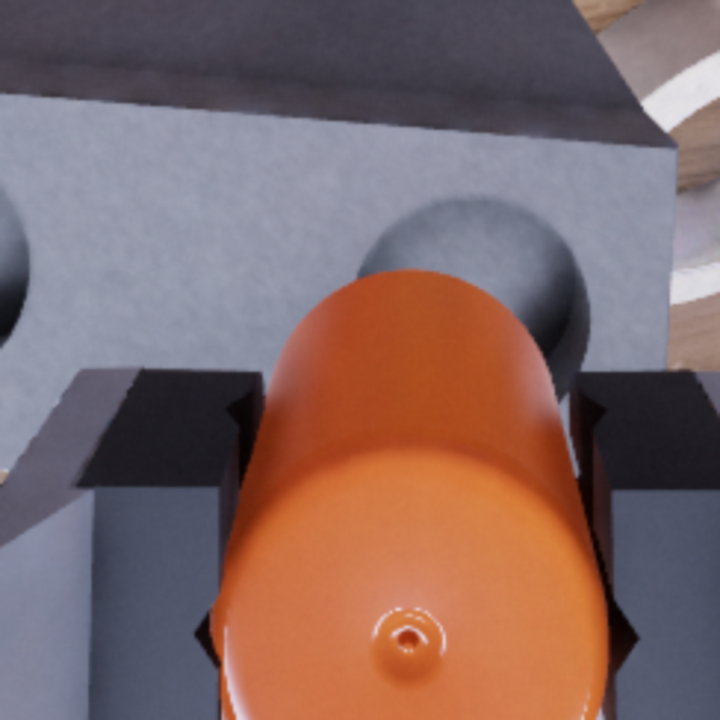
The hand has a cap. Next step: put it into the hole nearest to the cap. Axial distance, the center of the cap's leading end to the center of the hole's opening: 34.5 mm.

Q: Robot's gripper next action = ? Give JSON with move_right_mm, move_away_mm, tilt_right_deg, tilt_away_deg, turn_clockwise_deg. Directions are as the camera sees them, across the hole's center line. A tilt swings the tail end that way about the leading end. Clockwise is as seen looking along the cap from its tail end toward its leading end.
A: {"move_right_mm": 7.3, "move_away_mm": 8.1, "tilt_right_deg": 1, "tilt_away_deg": -1, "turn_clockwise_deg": 0}
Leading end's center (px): [410, 418]
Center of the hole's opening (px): [470, 317]
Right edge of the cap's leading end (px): [556, 406]
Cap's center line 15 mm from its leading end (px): [409, 543]
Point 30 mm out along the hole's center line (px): [494, 471]
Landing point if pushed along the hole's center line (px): [408, 257]
